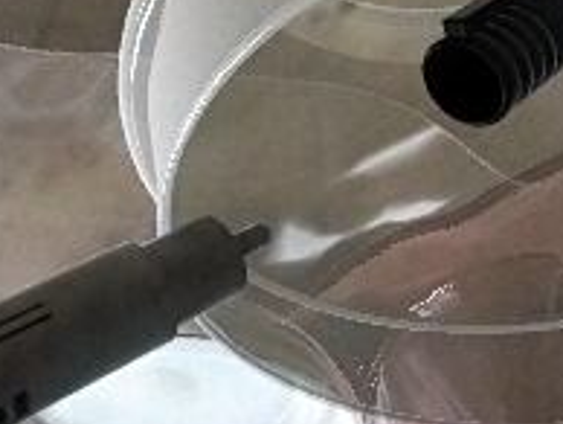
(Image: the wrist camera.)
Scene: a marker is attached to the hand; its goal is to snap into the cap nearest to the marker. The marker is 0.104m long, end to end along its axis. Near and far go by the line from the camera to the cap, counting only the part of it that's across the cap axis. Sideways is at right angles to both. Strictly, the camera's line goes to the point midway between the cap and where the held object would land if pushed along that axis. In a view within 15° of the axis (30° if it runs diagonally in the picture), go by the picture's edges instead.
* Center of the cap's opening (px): (463, 83)
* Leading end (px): (269, 230)
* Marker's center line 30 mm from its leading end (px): (38, 345)
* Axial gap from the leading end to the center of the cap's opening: 35.7 mm
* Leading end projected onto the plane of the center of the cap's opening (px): (449, 97)

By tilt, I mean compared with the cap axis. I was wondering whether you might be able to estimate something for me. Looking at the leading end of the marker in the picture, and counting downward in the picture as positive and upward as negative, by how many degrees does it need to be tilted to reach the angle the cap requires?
-8°

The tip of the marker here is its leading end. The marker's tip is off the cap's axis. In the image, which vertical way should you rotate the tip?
Up

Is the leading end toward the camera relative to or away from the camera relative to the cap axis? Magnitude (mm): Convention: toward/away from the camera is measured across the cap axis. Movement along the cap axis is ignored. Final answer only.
Away, 3.3 mm

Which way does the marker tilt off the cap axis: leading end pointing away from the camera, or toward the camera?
Toward

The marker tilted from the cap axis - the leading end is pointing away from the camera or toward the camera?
Toward
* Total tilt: 9 deg
